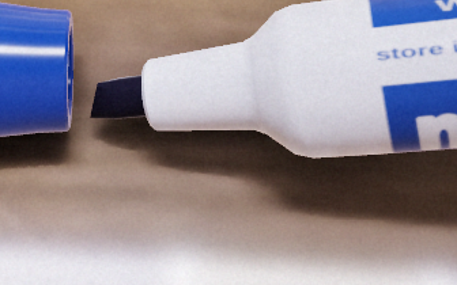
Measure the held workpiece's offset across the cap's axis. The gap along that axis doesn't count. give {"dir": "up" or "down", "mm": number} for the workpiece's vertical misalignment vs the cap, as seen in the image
{"dir": "down", "mm": 5}
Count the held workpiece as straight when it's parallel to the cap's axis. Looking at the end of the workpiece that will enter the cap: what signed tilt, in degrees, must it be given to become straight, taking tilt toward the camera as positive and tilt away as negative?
16°
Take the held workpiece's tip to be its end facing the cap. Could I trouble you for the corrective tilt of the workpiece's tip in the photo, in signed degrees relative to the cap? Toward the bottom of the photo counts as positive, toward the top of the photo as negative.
-6°
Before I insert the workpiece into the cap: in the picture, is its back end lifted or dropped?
Lifted
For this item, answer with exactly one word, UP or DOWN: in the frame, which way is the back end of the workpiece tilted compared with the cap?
UP
